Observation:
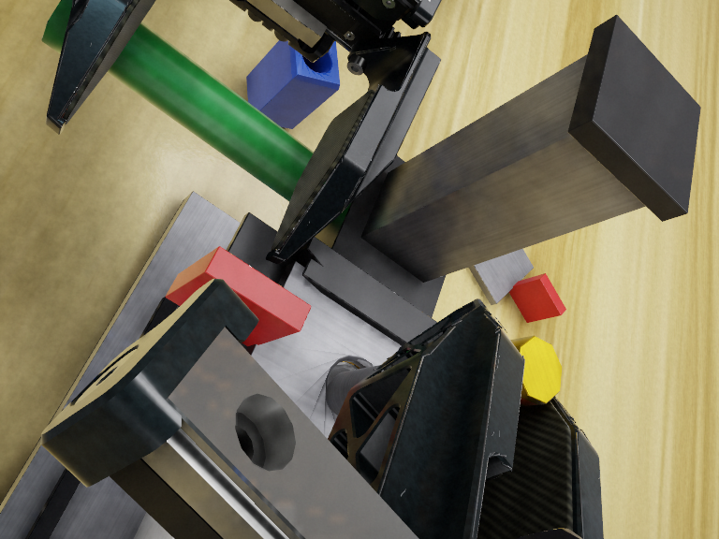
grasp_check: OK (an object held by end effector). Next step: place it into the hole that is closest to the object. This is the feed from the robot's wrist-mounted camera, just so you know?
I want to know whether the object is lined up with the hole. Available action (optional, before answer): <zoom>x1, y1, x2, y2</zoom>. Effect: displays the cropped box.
<zoom>250, 330, 420, 500</zoom>
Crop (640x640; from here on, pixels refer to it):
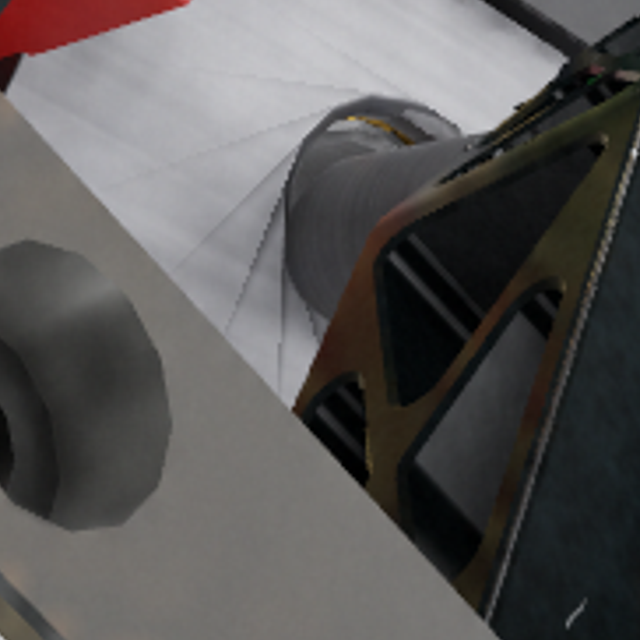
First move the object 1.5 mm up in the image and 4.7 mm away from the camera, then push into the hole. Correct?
Yes. It's already straight, so go ahead.
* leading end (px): [344, 248]
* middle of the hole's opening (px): [390, 218]
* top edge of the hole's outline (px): [373, 101]
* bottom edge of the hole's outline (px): [407, 337]
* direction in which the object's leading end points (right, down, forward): [-0.56, 0.23, 0.79]
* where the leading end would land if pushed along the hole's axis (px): [337, 249]
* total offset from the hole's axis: 5.0 mm
